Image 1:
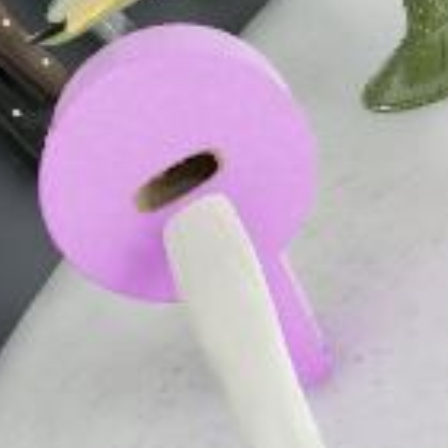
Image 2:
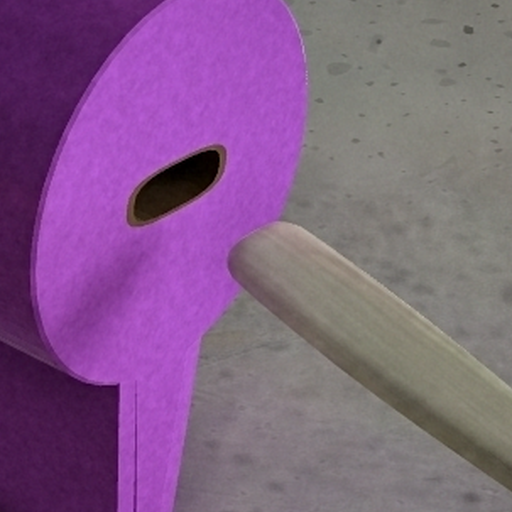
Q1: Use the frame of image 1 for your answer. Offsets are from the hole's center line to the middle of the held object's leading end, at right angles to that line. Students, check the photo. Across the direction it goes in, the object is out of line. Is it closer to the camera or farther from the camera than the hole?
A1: Farther
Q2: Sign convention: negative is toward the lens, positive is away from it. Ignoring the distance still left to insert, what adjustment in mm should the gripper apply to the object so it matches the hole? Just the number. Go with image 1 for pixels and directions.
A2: -4
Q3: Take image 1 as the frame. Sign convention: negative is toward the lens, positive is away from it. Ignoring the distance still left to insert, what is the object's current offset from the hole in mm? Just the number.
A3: 4
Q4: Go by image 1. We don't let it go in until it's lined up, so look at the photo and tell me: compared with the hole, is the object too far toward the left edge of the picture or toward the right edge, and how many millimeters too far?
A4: Toward the right edge, 3 mm
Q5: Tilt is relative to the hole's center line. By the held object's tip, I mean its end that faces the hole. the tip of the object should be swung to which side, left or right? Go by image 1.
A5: right
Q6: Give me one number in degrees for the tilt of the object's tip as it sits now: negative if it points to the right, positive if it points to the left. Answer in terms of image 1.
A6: +5°
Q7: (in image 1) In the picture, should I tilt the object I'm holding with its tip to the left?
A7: No
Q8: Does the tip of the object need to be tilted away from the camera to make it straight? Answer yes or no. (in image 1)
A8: yes
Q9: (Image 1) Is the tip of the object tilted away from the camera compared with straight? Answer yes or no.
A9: no
